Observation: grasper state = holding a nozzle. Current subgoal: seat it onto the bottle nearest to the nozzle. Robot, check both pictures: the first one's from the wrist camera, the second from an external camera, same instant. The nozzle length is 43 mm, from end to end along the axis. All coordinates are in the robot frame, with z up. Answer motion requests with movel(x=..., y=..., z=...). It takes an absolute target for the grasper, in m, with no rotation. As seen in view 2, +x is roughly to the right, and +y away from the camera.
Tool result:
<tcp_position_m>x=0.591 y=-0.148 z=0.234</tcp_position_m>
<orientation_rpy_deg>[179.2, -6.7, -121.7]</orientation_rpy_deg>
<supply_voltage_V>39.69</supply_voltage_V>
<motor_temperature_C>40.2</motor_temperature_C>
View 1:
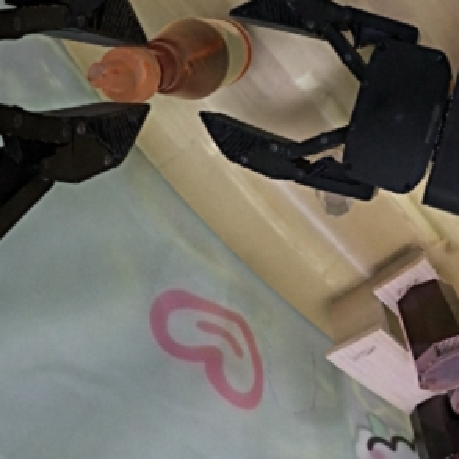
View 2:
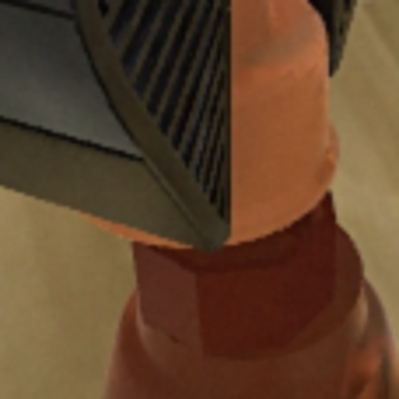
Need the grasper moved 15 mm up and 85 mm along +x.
movel(x=0.676, y=-0.148, z=0.249)
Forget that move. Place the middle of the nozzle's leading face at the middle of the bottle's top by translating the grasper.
movel(x=0.595, y=-0.150, z=0.229)
